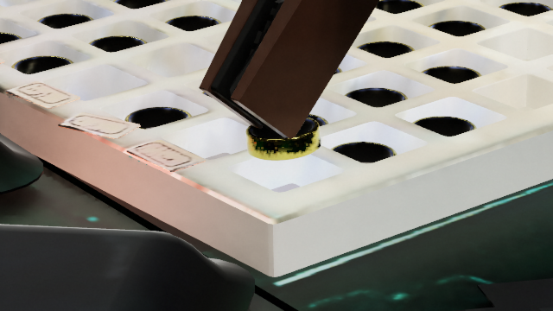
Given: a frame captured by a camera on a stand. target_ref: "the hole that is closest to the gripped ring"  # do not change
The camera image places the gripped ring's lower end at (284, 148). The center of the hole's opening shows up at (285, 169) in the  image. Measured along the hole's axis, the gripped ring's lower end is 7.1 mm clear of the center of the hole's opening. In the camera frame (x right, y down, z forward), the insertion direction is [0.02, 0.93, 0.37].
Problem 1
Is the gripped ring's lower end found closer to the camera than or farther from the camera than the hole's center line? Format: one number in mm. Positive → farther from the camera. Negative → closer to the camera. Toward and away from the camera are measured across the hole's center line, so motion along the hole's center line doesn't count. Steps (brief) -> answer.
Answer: Bottom at (284, 148), hole at (285, 169)
Gap along the axis ≈ 7.1 mm
Pushed straight in, it lands at (284, 169)
Its miss has a component of 0.2 px farther from the camera
Scale that way ≈ 1.2 px/mm
Offset = 0.2 / 1.2 = 0.2 mm
Answer: 0.2

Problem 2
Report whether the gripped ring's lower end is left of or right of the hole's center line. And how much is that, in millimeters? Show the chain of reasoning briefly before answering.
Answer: Bottom at (284, 148), hole at (285, 169)
Gap along the axis ≈ 7.1 mm
Pushed straight in, it lands at (284, 169)
Its miss has a component of 1.1 px left
Scale that way ≈ 3.16 px/mm
Offset = 1.1 / 3.16 = 0.3 mm
Answer: 0.3 mm left
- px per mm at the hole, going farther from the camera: 1.2
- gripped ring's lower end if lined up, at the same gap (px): (285, 148)
